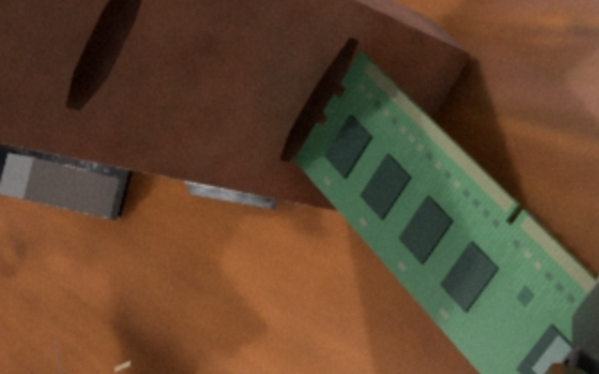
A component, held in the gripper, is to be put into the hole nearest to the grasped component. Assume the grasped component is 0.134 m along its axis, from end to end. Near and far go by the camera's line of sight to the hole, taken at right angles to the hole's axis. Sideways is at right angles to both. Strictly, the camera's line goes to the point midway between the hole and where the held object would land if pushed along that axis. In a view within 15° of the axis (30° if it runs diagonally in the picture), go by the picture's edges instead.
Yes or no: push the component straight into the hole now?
No. Swing the component's back end 9° toward the camera, pivoting on its leading end. Move the component 2 mm toward the camera. Then guide it straight in.

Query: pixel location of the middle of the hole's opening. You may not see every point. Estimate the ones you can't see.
(319, 101)

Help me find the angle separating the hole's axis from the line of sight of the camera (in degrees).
40

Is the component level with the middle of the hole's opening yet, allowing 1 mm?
yes

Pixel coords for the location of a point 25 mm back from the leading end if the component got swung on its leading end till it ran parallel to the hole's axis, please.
(380, 168)

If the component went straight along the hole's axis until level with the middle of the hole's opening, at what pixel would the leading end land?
(325, 104)
